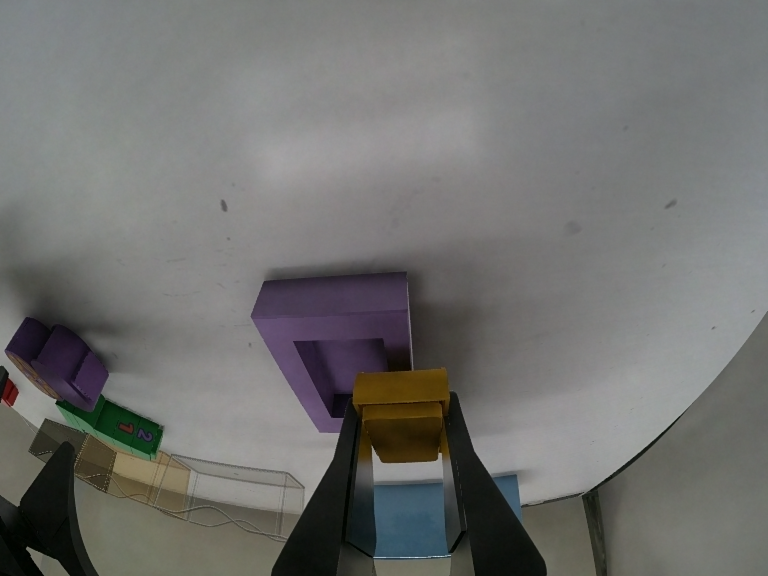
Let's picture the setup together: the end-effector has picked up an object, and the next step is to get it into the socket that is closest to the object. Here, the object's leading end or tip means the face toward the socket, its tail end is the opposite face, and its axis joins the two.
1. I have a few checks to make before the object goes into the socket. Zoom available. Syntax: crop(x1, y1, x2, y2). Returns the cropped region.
crop(180, 176, 580, 576)
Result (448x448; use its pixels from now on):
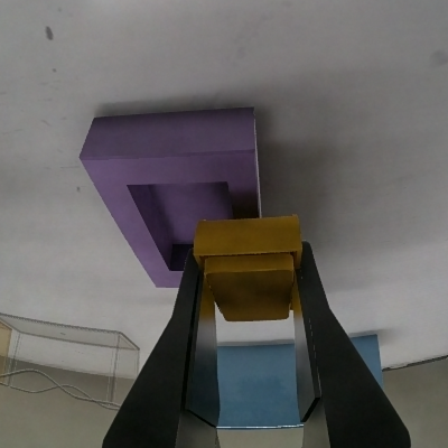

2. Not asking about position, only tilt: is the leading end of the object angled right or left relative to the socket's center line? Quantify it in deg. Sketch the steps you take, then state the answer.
Leading end at [252, 242]
20 mm back along its center line: [253, 290]
If it were straight, that would be at [252, 289]
The difference has a component of 0.9 px right
At about 2.8 px/mm, that's 0.9 / 2.8 = 0.3 mm
Its tail end leans asin(0.3 / 20) = 1° that way, so its leading end points left
Answer: Left, 1°

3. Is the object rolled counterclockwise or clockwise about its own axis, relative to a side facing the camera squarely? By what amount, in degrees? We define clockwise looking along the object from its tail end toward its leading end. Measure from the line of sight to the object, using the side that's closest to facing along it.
Counterclockwise, 3°

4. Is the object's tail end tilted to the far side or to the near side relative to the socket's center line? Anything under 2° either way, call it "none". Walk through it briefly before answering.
Leading end at [252, 242]
20 mm back along its center line: [253, 290]
If it were straight, that would be at [252, 289]
The difference has a component of 1.1 px to the far side
At about 1.05 px/mm, that's 1.1 / 1.05 = 1.0 mm
Its tail end leans asin(1.0 / 20) = 3° that way, so its leading end points to the near side
Answer: Far side
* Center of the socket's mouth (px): [192, 235]
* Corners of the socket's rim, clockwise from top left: [126, 184], [227, 181], [242, 270], [169, 270]
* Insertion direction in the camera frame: [0.02, -0.69, 0.73]
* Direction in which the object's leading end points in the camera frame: [0.01, -0.72, 0.69]
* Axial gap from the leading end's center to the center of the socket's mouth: 1.3 mm
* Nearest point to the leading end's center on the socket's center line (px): [192, 238]
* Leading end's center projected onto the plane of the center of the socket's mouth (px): [252, 239]
